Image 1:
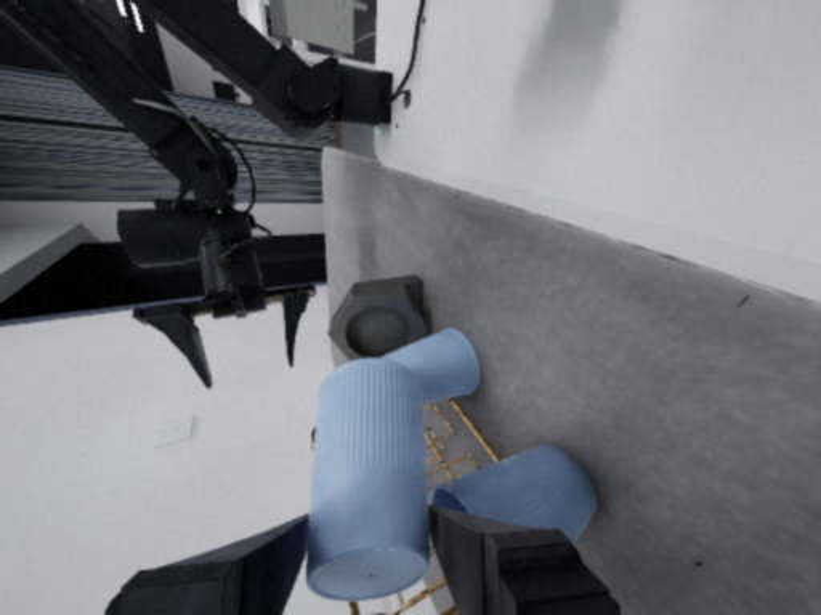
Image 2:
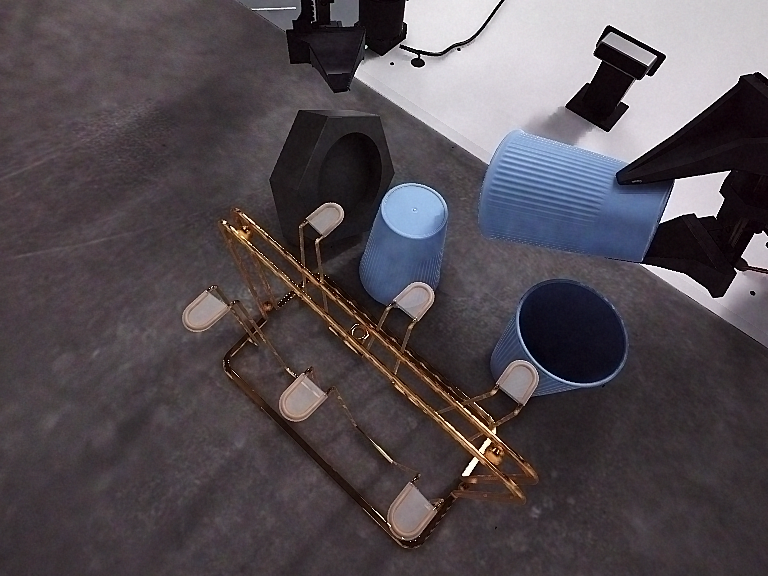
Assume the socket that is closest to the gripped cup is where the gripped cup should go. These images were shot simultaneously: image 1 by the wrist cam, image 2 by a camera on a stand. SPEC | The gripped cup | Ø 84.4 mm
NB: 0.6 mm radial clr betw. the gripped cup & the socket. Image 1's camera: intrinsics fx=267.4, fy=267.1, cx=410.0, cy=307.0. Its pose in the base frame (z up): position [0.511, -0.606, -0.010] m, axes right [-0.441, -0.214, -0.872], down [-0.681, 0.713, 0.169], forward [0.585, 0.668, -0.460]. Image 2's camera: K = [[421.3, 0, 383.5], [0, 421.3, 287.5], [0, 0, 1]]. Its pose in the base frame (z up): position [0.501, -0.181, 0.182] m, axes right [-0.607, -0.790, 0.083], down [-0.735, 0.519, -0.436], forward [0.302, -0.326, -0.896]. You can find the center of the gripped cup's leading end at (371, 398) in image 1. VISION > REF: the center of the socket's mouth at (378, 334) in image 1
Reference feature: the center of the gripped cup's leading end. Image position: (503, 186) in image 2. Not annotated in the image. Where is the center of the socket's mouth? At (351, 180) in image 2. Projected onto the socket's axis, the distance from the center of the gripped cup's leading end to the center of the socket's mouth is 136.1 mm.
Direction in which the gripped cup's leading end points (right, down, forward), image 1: [-0.12, -0.46, 0.88]
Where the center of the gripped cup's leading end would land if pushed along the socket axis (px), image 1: (372, 311)
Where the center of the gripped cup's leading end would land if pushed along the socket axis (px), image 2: (372, 152)
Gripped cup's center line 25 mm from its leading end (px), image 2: (534, 193)
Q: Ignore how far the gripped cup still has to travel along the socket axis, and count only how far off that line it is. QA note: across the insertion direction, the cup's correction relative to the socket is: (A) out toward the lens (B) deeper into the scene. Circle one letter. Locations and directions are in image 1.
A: B
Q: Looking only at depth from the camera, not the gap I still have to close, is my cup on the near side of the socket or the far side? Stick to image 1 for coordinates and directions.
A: It's on the near side.
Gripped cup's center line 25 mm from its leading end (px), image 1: (371, 424)
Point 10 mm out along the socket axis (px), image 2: (359, 183)
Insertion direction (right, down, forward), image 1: [-0.11, -0.50, 0.86]
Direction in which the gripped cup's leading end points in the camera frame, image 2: [-0.79, -0.33, 0.51]
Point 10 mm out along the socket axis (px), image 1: (378, 339)
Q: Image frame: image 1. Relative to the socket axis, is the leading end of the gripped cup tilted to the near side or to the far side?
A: Far side
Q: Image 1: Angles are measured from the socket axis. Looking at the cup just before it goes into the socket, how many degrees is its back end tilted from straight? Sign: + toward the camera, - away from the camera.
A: +3°
